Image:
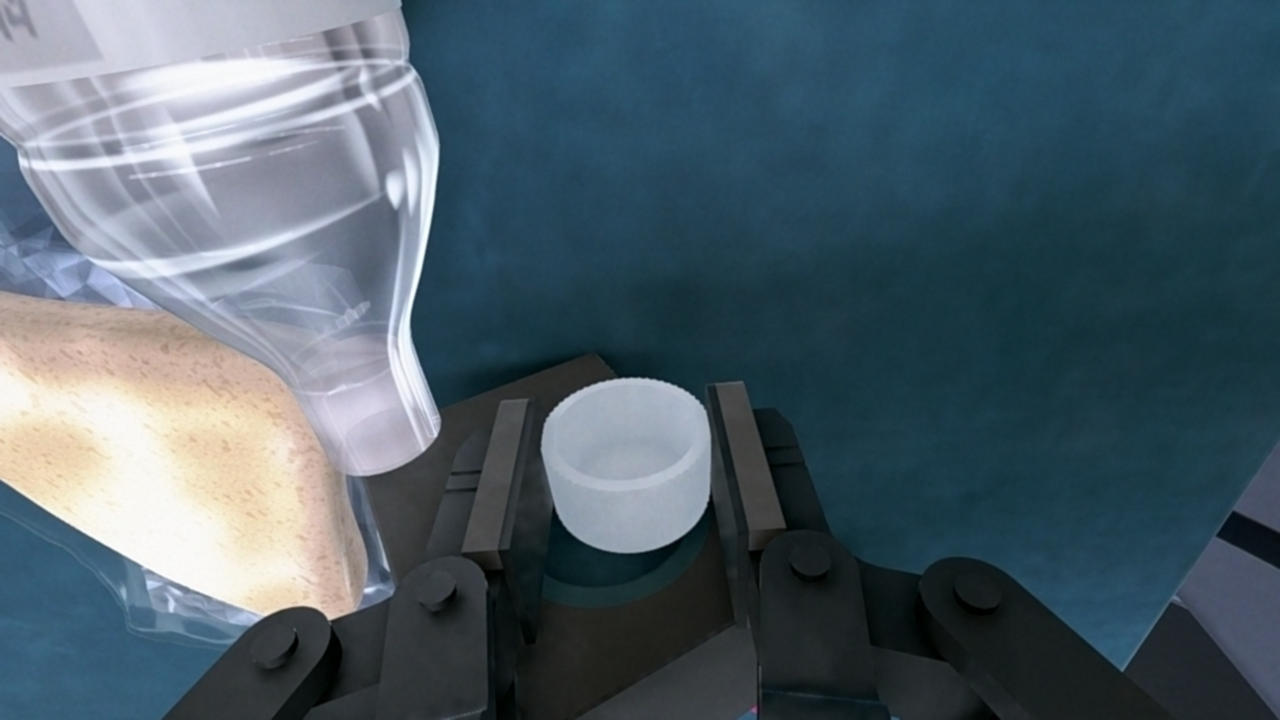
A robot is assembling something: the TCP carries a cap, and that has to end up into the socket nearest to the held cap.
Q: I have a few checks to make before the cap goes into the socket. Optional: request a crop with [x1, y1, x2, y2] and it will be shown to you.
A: [320, 290, 750, 720]
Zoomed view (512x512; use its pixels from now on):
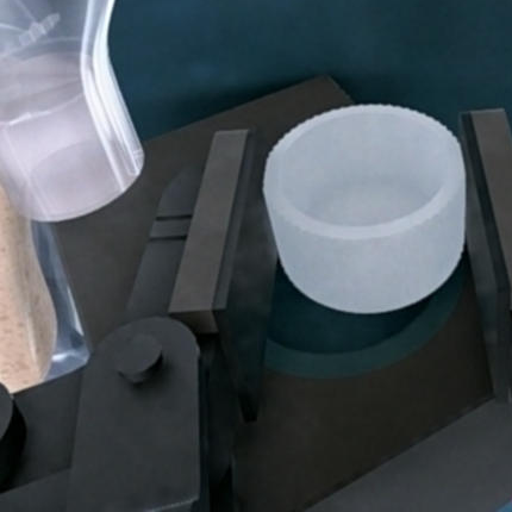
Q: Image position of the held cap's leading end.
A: (372, 243)
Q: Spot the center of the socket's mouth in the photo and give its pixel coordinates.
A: (337, 267)
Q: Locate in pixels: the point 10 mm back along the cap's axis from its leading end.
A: (367, 200)
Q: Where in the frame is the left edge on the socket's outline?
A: (236, 283)
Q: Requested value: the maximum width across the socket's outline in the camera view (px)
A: 204
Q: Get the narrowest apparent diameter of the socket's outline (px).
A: 153
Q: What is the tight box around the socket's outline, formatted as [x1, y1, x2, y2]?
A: [236, 197, 439, 354]
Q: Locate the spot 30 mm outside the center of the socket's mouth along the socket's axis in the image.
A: (314, 124)
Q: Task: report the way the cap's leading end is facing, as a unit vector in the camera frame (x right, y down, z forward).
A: [0.07, 0.82, 0.57]
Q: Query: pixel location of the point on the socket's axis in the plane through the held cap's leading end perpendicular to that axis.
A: (336, 258)
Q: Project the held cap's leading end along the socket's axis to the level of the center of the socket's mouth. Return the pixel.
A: (373, 253)
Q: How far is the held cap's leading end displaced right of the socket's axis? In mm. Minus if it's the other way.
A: +6.2
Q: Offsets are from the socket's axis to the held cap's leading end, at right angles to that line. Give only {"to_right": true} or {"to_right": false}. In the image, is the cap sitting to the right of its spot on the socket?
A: {"to_right": true}
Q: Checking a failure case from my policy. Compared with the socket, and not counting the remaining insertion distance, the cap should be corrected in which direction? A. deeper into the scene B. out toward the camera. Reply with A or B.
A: B
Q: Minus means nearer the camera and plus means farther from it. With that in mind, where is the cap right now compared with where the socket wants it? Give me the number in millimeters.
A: +2.0 mm
